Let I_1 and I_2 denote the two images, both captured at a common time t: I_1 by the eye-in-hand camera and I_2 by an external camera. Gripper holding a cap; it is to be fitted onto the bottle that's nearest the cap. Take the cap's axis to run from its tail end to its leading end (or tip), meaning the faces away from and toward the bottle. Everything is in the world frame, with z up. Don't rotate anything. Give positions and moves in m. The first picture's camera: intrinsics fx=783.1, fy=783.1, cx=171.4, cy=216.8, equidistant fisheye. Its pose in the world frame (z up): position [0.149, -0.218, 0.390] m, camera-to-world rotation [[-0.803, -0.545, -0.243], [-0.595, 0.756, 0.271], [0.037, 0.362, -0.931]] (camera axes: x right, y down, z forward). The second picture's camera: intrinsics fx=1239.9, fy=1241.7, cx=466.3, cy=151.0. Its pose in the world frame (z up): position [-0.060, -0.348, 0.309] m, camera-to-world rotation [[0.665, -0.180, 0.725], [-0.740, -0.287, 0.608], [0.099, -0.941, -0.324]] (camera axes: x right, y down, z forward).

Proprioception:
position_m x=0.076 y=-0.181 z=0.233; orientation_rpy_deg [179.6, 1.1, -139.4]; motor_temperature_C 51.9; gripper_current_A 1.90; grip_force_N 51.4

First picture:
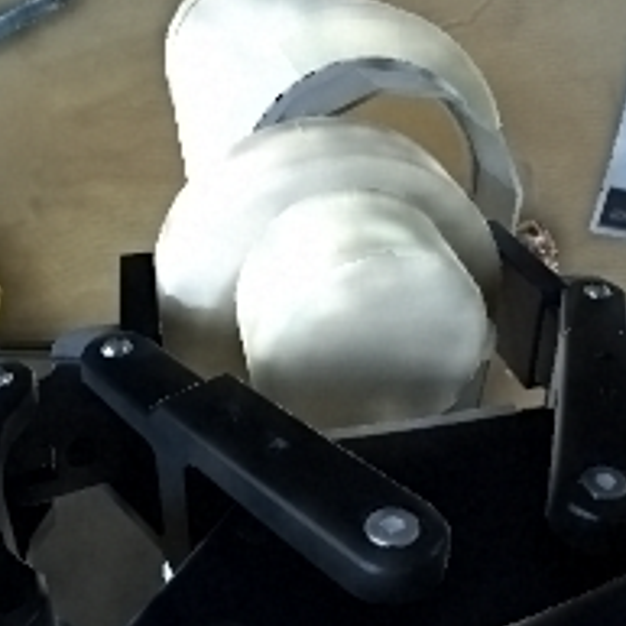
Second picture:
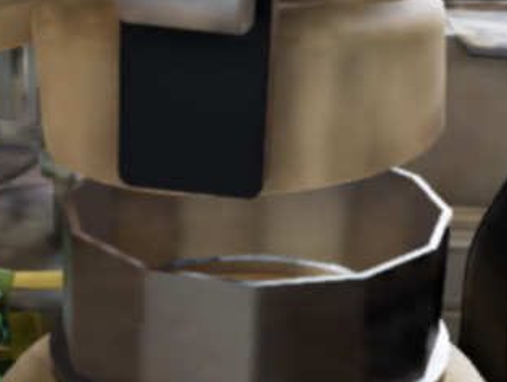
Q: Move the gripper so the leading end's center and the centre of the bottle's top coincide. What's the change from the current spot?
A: x=-0.012 y=-0.018 z=-0.006
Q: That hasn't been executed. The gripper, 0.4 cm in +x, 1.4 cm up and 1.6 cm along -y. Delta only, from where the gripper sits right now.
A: x=0.004 y=-0.016 z=0.014
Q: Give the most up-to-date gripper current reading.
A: 1.90 A
